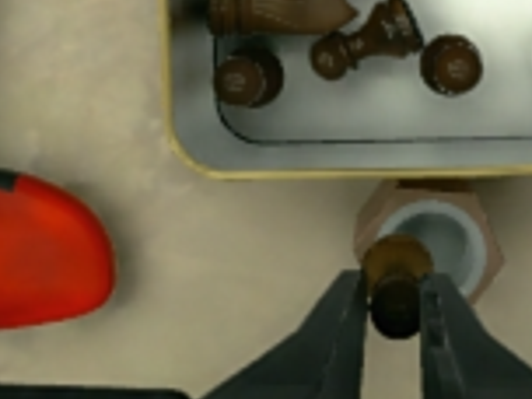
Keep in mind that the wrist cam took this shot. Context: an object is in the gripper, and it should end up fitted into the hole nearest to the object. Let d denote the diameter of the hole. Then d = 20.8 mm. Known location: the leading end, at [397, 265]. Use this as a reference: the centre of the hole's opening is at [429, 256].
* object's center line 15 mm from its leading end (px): [398, 291]
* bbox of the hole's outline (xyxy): [384, 211, 474, 300]
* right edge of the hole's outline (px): [474, 249]
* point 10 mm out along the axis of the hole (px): [432, 270]
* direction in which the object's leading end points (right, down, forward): [-0.04, -0.14, 0.99]
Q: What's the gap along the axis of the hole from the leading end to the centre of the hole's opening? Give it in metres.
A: Hard to tell from this far: roughly 0.0000 to 0.0140 m. A closer look would help.
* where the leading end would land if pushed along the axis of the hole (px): [397, 260]
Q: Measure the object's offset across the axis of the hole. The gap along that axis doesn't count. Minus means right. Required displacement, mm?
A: -7.5 mm
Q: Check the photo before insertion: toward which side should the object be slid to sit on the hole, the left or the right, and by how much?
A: The right, 7.5 mm
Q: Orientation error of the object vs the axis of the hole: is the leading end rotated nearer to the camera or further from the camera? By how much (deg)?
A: 3° nearer
